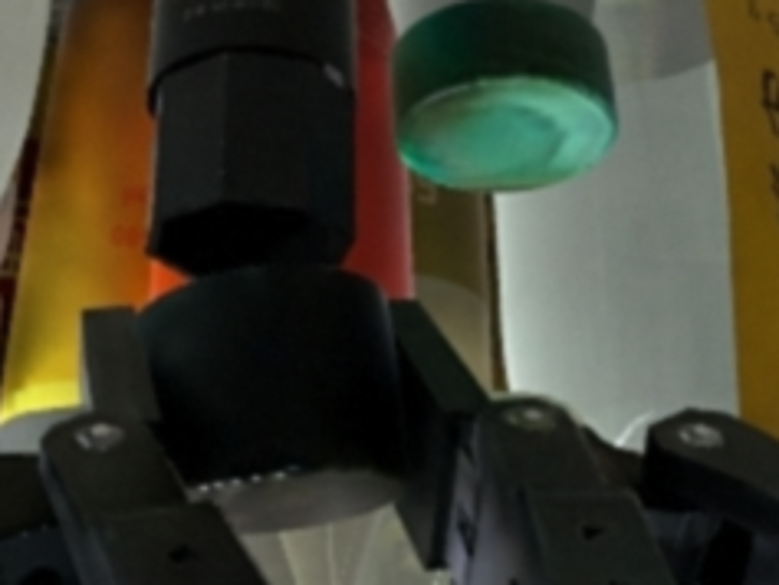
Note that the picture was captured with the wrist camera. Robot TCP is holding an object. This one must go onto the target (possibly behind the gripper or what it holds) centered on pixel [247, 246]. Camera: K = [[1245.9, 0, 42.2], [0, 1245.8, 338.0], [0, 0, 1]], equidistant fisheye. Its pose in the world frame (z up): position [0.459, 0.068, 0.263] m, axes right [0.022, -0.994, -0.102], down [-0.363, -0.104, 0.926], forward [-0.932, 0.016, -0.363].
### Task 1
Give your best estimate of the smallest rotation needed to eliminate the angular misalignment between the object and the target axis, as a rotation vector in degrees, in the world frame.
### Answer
[-9, 0, 0]
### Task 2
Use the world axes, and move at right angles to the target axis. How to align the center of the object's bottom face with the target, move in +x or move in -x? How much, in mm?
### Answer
+x, 1.2 mm
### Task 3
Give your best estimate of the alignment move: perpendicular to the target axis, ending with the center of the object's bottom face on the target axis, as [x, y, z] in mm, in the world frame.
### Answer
[1.2, 2.0, 0.0]
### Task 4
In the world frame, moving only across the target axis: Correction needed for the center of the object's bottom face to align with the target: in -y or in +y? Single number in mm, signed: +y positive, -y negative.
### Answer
2.0
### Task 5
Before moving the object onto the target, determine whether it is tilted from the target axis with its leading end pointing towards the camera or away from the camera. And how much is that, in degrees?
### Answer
Towards, 1.3°
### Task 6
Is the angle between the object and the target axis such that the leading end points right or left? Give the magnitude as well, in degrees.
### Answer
Left, 8.7°
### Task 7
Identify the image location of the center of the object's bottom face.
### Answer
[258, 317]
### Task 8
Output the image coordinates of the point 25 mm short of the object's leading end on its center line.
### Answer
[280, 503]
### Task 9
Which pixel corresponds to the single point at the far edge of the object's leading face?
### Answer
[255, 361]
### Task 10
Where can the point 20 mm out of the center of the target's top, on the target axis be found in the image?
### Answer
[241, 388]
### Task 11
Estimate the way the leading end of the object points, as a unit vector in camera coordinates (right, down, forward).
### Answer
[-0.05, -0.93, 0.36]
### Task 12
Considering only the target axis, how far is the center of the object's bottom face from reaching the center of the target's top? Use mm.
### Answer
9.6 mm
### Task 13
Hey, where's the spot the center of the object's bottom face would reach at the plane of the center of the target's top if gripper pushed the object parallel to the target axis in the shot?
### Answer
[261, 252]
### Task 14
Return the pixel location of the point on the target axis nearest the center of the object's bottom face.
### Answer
[245, 312]
